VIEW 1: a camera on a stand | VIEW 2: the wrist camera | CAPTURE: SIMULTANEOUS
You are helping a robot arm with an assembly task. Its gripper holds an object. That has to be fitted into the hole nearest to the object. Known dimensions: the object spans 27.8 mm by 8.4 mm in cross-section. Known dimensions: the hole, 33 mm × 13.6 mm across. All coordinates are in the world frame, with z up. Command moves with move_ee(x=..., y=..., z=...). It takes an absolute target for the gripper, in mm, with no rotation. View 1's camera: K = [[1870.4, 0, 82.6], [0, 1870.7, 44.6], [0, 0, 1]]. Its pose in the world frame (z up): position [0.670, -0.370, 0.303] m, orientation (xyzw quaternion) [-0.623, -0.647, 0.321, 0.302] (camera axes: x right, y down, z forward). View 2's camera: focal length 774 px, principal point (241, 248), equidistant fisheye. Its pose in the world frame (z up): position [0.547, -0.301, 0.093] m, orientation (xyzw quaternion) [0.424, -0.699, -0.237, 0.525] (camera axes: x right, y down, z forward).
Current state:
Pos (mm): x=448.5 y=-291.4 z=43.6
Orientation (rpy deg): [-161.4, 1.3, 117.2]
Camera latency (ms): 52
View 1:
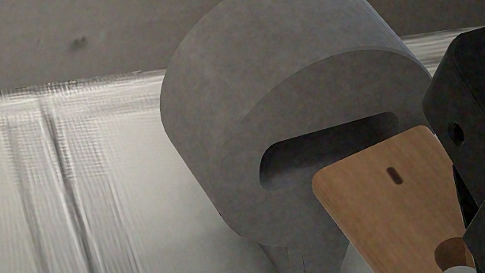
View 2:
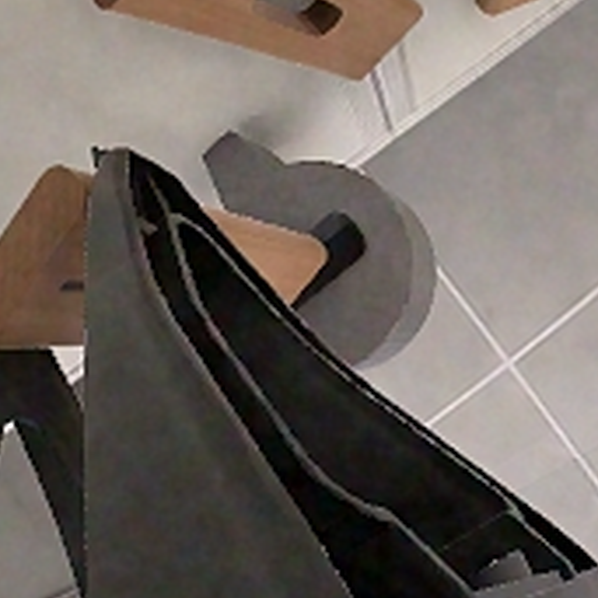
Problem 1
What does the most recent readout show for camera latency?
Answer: 52 ms
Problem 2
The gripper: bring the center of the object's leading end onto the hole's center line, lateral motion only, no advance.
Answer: move_ee(x=450.6, y=-296.0, z=41.1)
